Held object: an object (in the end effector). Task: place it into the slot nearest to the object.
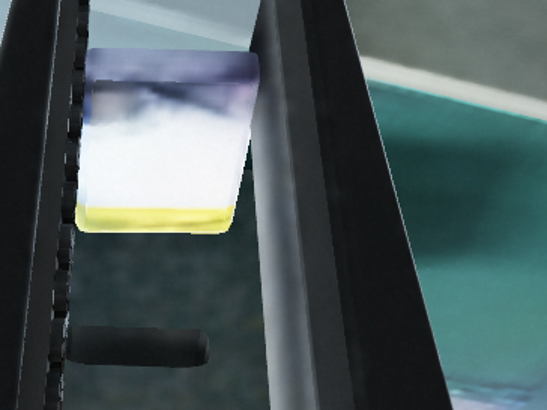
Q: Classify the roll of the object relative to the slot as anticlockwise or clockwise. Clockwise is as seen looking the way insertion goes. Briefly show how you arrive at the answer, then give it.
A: Across its leading end, its midline runs from [75, 220] to [228, 222]
Matched to the slot, that would run from [75, 218] to [229, 224]
So it's rolled about 2° anticlockwise
=> anticlockwise
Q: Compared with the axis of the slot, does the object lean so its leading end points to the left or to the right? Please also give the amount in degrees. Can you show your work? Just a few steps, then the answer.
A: Leading end at [152, 221]
30 mm back along its center line: [171, 76]
If it were straight, that would be at [174, 70]
The difference has a component of 2.2 px to the left
At about 8.47 px/mm, that's 2.2 / 8.47 = 0.3 mm
Its rear end leans asin(0.3 / 30) = 1° that way, so its leading end points to the right
=> right, 1°
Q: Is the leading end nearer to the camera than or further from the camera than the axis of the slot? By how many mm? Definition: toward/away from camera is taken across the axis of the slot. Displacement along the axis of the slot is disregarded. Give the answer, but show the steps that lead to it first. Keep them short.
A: Leading end at [152, 221], slot at [136, 346]
Gap along the axis ≈ 26.1 mm
Pushed straight in, it lands at [138, 324]
Its miss has a component of 22.3 px further from the camera
Scale that way ≈ 6.62 px/mm
Offset = 22.3 / 6.62 = 3.4 mm
=> further, 3.4 mm
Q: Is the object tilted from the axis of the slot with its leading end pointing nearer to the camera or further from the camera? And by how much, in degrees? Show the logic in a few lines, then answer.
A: If it were straight, the object would be seen about 34° from end-on
It's seen about 32° from end-on
Its rear end leans 34 - 32 = 2° nearer to the camera, so its leading end points further from the camera
=> further, 2°
